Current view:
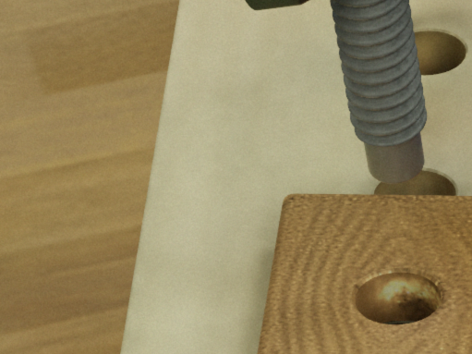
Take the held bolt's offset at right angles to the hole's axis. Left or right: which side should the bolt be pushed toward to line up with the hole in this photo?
left
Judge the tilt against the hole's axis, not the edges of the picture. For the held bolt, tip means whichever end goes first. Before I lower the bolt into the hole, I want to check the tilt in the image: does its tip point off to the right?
Yes
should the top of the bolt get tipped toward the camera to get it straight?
no
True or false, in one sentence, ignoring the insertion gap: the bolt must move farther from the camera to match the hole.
True, it must move farther from the camera.
